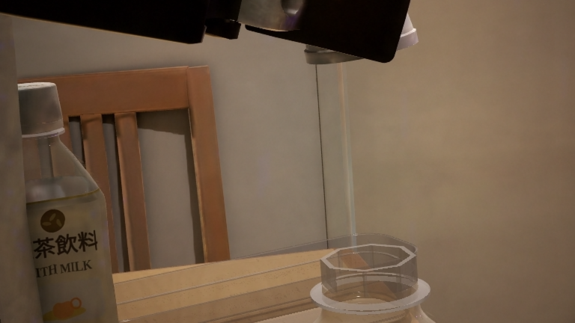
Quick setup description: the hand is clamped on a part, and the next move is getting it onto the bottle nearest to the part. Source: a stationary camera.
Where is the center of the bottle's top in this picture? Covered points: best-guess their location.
(367, 256)

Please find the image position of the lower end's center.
(362, 52)

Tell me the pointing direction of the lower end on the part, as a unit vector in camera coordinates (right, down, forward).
[0.22, 0.95, 0.21]

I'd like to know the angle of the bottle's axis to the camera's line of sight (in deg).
73.8

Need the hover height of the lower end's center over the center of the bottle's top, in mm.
52.1

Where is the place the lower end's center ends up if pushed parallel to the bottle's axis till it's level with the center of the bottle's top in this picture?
(373, 244)

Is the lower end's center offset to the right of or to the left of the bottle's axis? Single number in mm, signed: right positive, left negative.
1.6

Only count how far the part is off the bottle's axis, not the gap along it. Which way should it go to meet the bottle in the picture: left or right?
Left

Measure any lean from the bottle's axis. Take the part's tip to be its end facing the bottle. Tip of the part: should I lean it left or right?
Left.

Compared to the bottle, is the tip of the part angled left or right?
Right.

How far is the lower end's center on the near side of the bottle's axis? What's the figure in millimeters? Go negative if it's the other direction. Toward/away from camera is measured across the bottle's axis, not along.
-11.4

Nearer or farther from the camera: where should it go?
nearer

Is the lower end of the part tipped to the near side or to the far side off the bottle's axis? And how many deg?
1.3 degrees to the far side

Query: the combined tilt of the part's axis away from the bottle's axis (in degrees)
8.5
